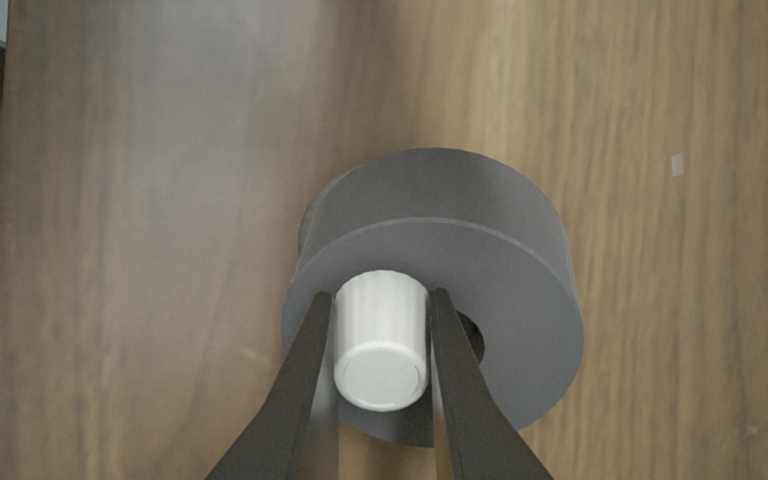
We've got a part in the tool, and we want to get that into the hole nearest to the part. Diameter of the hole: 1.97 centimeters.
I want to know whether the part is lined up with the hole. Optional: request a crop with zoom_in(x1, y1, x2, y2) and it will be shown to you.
zoom_in(220, 100, 590, 470)
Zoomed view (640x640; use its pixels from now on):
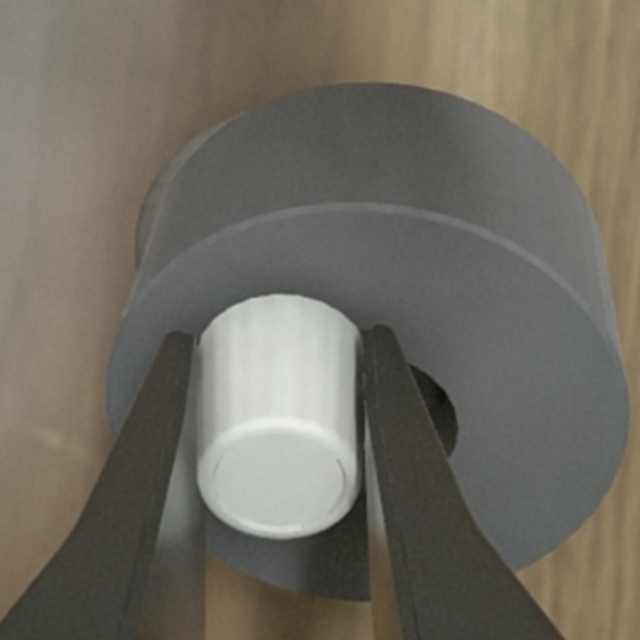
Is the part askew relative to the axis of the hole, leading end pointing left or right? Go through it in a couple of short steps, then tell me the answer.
Leading end at (282, 361)
10 mm back along its center line: (280, 429)
If it were straight, that would be at (271, 428)
The difference has a component of 9.5 px right
At about 10.77 px/mm, that's 9.5 / 10.77 = 0.9 mm
Its tail end leans asin(0.9 / 10) = 5° that way, so its leading end points left
Answer: Left
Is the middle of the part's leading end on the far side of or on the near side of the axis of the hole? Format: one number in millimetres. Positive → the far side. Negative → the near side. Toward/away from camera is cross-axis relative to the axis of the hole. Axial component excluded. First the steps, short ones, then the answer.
Leading end at (282, 361), hole at (361, 427)
Gap along the axis ≈ 2.0 mm
Pushed straight in, it lands at (284, 348)
Its miss has a component of 68.2 px to the near side
Scale that way ≈ 7.52 px/mm
Offset = 68.2 / 7.52 = 9.1 mm
Answer: -9.1
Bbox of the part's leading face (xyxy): [195, 291, 369, 426]
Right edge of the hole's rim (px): (457, 439)
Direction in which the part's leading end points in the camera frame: [0.01, -0.56, 0.83]
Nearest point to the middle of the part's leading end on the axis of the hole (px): (360, 440)
